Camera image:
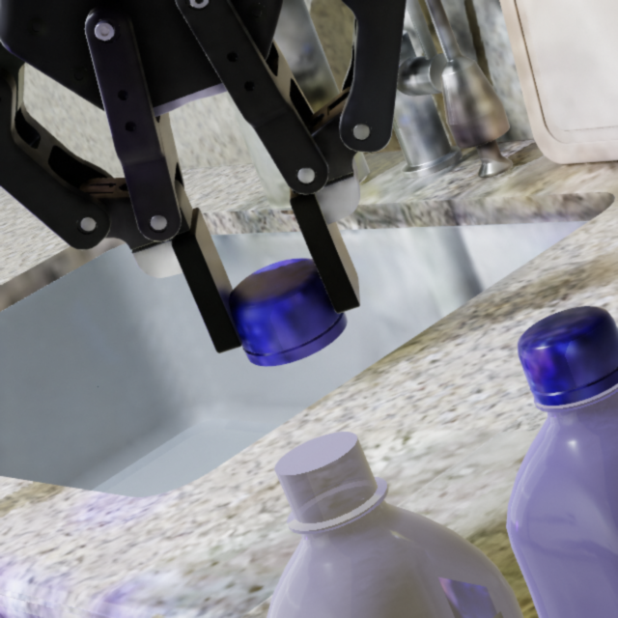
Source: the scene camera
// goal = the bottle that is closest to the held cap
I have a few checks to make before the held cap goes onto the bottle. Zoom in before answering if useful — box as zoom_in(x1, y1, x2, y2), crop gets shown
zoom_in(150, 200, 450, 500)
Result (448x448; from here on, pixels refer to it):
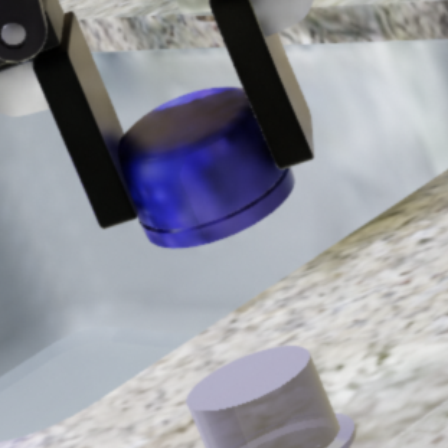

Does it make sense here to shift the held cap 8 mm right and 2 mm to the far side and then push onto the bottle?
Not yet. That move goes the wrong way. Swing the held cap's top 7.0 degrees to the far side, pivoting on its bottom. Move the held cap 8 mm left and 2 mm to the far side. Then slide it straight on.
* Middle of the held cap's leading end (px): x=220, y=205
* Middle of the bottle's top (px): x=247, y=377
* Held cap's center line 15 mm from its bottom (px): x=192, y=138
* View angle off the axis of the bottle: 70.4 degrees
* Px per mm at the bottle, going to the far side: 1.7
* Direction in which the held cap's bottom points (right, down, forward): [0.35, 0.85, 0.39]
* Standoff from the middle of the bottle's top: 35 mm
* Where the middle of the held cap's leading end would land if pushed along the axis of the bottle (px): x=286, y=366
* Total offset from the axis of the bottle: 8 mm
